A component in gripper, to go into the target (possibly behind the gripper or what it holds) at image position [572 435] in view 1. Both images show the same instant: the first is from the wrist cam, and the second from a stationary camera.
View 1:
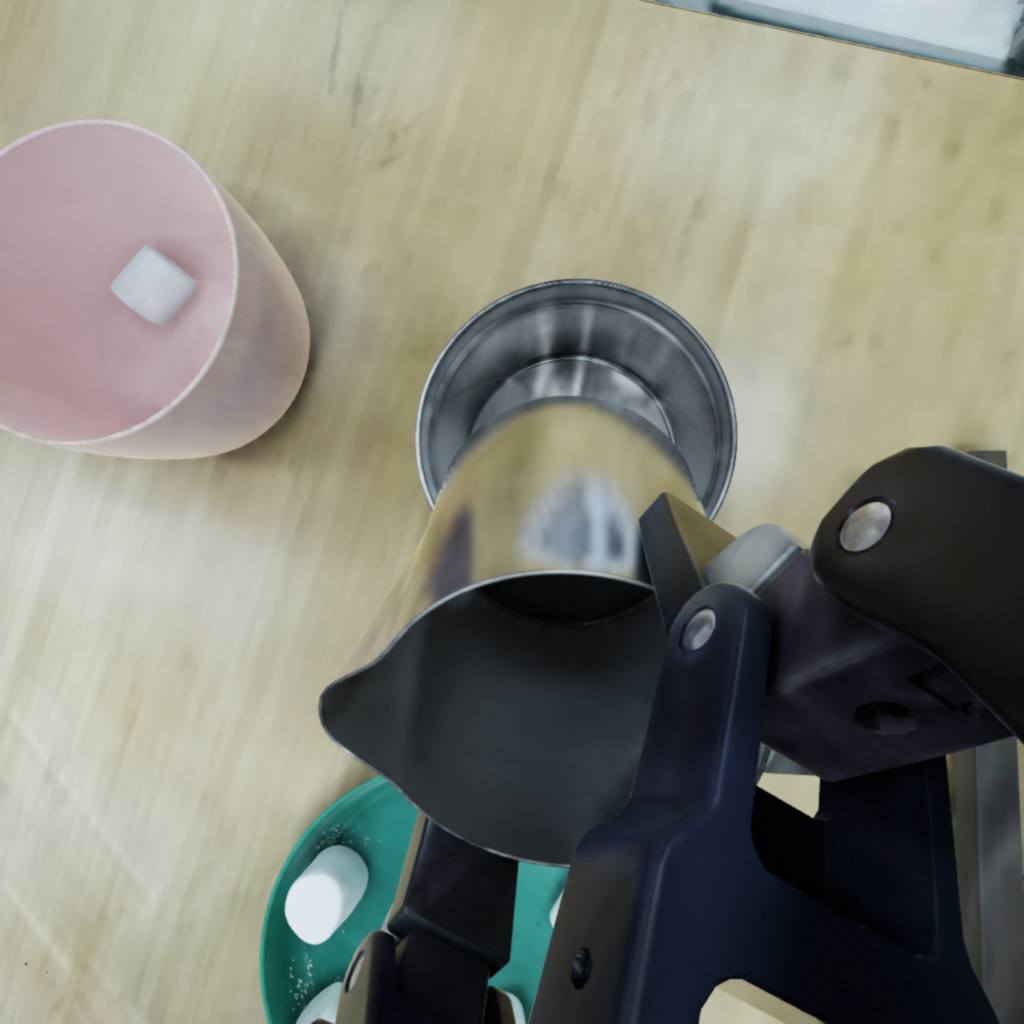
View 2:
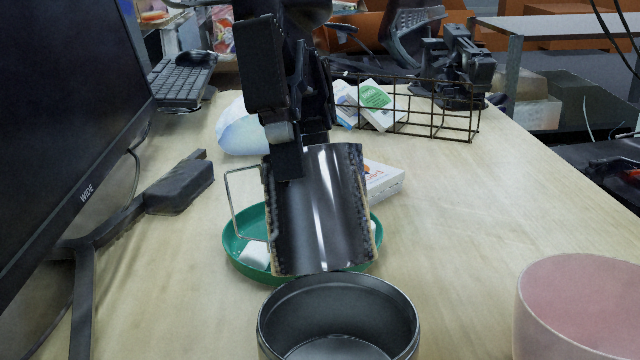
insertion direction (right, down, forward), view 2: [0.02, 0.91, 0.41]
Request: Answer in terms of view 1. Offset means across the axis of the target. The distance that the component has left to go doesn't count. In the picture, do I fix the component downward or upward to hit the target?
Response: Fix it upward in the picture.
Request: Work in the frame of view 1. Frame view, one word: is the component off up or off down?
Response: down
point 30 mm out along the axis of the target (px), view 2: [337, 279]
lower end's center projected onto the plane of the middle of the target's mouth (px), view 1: [564, 524]
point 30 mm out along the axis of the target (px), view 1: [574, 417]
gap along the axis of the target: 22.1 mm
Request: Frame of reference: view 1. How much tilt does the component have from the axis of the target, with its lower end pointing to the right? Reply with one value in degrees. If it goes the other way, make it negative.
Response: 1
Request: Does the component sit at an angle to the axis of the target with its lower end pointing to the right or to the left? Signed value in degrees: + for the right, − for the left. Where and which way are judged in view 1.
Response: 1
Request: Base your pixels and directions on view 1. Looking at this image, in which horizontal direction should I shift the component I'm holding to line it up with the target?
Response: To the right.
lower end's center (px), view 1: [565, 522]
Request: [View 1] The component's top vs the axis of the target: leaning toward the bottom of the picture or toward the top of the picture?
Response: down
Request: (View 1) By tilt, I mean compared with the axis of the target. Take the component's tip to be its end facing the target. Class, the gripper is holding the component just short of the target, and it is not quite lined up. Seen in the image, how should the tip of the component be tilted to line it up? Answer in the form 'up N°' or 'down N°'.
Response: down 28°
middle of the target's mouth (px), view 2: [337, 315]
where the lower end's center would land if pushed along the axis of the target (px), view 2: [325, 290]
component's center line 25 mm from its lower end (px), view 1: [565, 563]
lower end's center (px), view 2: [324, 265]
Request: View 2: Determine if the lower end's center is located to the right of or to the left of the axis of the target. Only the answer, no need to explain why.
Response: left
